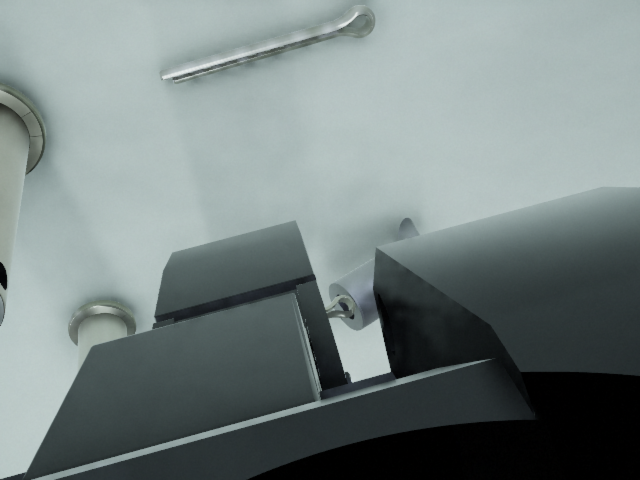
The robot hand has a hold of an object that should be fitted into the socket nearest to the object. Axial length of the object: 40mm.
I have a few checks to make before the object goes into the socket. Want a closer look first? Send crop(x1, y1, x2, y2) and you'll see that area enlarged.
crop(300, 260, 400, 360)
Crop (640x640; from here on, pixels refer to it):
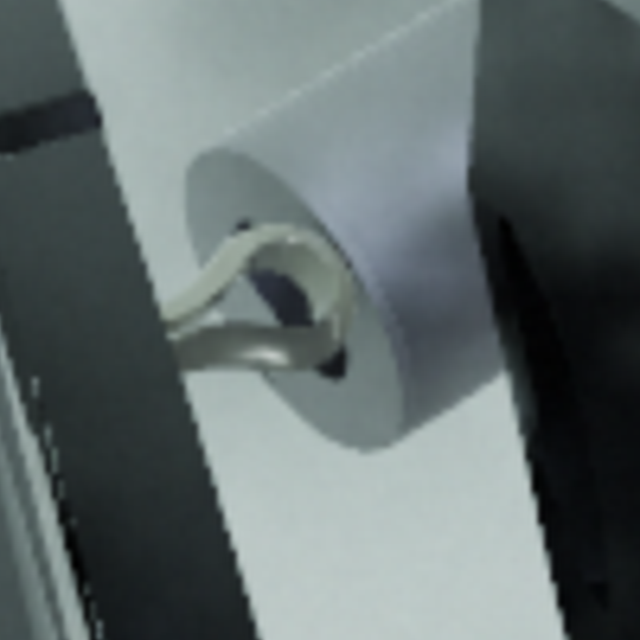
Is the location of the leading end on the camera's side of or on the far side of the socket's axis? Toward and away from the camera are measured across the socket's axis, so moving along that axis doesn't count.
Camera's side
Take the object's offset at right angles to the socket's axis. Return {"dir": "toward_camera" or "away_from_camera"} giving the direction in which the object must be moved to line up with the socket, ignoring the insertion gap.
{"dir": "away_from_camera"}
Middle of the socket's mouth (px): (290, 300)
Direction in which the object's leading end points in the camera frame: [0.87, -0.28, 0.39]
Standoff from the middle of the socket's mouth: 0.1 mm
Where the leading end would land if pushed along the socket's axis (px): (347, 273)
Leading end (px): (346, 274)
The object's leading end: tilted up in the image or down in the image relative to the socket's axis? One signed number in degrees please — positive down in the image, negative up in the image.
10
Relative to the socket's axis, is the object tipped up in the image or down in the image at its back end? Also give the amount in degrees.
10° up
